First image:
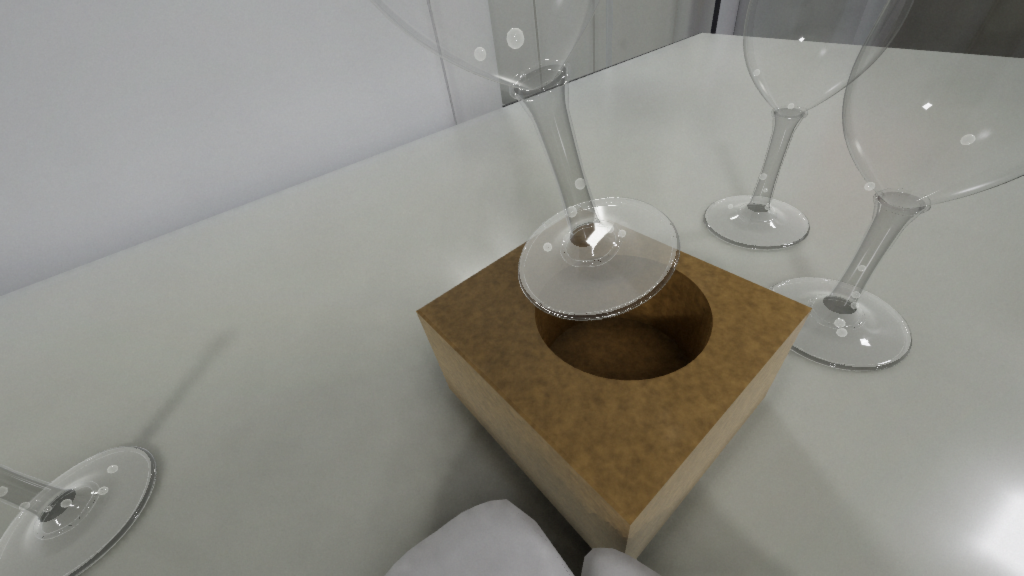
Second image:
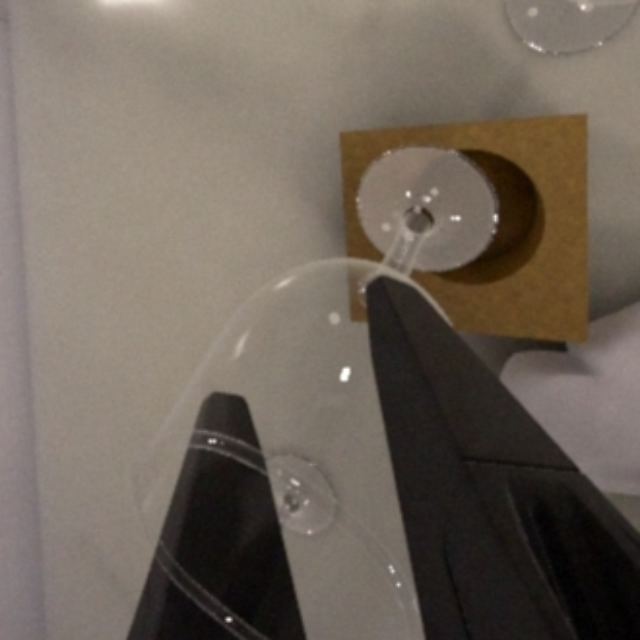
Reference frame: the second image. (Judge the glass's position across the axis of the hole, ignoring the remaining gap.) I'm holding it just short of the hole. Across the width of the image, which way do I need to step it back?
To the right.

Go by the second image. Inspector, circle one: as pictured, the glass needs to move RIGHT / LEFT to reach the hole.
Right

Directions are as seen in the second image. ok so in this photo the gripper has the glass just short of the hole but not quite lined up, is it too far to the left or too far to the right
too far to the left

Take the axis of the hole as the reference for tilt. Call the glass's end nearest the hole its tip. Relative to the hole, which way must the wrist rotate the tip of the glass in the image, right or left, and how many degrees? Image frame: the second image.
Left, 2 degrees

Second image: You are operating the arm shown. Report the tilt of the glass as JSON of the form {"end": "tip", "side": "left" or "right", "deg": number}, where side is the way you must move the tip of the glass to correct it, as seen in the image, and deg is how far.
{"end": "tip", "side": "left", "deg": 2}

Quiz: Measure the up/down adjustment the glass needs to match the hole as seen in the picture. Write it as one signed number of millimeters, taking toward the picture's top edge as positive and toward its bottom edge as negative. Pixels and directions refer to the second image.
-4.6 mm

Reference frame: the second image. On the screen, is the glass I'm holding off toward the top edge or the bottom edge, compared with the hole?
top

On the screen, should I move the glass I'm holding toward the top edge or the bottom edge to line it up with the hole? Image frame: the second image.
bottom

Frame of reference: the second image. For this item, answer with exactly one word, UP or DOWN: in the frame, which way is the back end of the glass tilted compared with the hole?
DOWN

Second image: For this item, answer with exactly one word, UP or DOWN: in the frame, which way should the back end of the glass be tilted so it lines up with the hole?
UP

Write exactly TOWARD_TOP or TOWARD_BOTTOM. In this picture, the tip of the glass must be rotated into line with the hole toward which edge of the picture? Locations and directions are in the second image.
TOWARD_BOTTOM
